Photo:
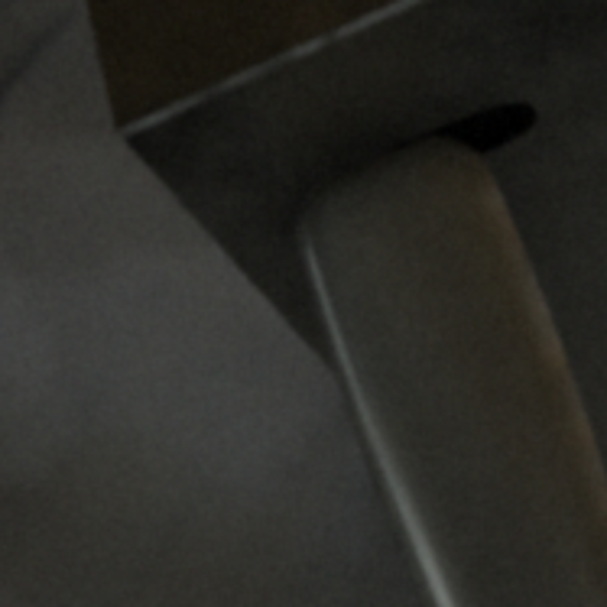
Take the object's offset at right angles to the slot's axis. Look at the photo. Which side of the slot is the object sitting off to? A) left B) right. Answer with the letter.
A
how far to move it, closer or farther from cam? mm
farther, 4.7 mm
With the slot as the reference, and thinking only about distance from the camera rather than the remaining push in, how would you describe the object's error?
Closer to the camera than the target
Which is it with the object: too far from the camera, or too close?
Too close to the camera, 4.7 mm.
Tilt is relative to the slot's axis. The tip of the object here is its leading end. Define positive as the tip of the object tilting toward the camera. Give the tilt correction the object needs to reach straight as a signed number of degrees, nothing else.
-8
